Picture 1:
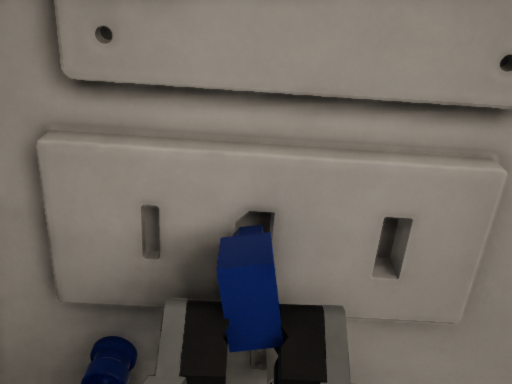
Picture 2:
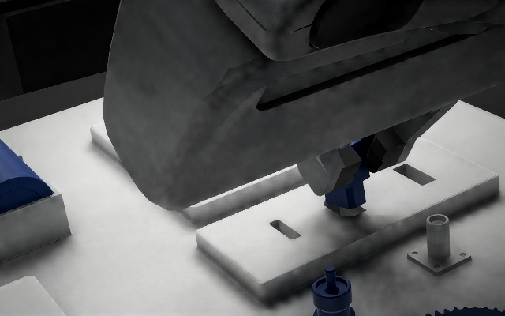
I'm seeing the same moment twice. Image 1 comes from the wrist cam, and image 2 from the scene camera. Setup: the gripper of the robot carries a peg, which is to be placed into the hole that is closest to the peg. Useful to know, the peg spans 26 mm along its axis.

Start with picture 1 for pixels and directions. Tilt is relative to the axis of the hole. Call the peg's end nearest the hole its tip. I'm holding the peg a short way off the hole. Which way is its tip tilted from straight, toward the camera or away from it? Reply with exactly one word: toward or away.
away

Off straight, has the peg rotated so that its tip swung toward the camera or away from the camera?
Away from the camera

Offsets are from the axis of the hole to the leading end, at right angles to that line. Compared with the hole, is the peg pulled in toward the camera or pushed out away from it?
Pushed out

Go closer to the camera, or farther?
Closer.

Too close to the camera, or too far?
Too far.
